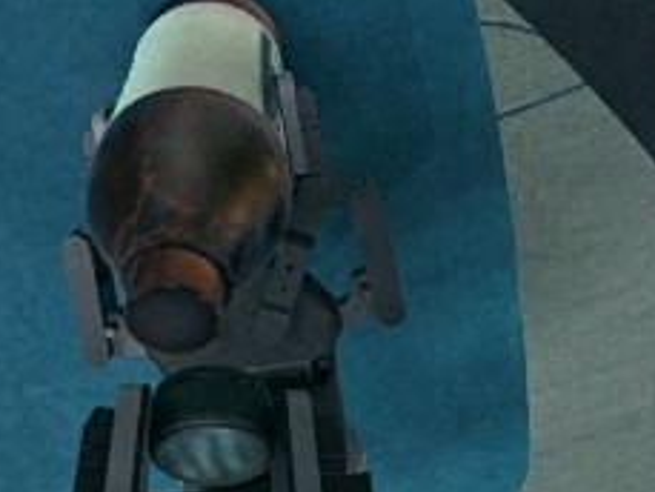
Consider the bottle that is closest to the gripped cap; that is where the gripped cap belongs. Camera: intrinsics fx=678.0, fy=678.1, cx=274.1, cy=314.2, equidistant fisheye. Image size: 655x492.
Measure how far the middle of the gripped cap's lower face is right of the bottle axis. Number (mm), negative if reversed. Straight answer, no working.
12
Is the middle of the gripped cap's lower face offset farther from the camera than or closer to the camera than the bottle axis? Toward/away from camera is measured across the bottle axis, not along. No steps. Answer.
farther
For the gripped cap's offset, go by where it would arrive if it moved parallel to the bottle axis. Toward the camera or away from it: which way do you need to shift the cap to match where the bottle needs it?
Toward
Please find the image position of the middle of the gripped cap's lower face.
(212, 402)
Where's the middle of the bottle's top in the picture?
(171, 321)
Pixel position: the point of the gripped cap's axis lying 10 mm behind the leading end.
(211, 437)
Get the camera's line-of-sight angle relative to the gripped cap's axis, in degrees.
53
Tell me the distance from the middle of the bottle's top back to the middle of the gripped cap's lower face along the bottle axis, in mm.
24
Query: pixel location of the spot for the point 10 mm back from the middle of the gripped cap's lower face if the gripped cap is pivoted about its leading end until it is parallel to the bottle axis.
(210, 436)
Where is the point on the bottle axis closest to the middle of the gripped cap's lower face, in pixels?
(163, 390)
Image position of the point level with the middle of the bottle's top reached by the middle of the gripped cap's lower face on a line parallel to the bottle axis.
(215, 333)
